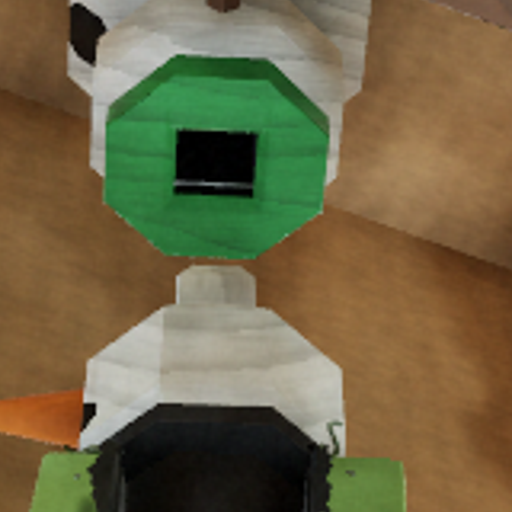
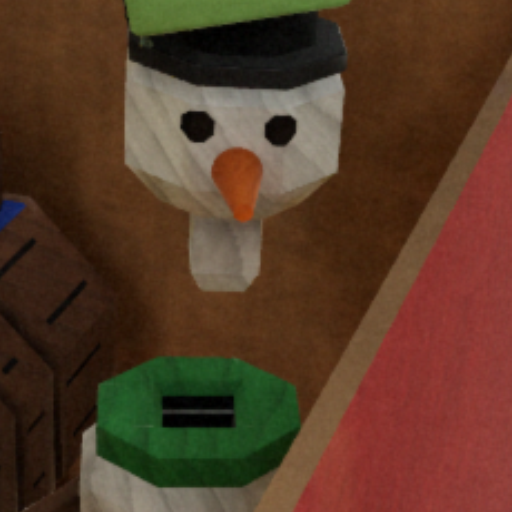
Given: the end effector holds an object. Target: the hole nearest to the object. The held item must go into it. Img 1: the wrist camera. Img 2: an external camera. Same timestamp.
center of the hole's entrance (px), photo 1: [215, 170]
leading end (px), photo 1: [215, 285]
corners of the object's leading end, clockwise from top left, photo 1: [184, 259], [249, 261], [246, 310], [182, 308]
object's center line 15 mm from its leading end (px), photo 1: [213, 388]
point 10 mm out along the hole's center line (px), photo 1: [214, 225]
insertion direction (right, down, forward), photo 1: [-0.01, -0.46, 0.89]
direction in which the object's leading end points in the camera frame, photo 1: [-0.01, -0.49, 0.87]
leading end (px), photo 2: [222, 282]
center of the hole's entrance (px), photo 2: [198, 404]
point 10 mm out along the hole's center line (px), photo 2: [200, 333]
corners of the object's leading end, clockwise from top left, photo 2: [193, 269], [248, 271], [251, 295], [195, 294]
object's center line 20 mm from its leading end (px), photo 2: [231, 126]
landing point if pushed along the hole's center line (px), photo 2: [218, 402]
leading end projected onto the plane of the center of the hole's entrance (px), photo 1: [217, 188]

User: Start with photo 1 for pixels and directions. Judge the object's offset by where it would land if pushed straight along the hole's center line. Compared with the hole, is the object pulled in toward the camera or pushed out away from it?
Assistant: Pushed out

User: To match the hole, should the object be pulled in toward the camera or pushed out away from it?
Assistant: Pulled in

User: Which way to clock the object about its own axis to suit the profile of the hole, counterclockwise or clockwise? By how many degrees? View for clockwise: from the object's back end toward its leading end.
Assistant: 1 deg clockwise

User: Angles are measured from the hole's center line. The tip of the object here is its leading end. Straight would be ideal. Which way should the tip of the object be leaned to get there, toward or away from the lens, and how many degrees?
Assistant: Away from the lens, 2°

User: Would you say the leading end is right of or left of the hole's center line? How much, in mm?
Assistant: 0 mm
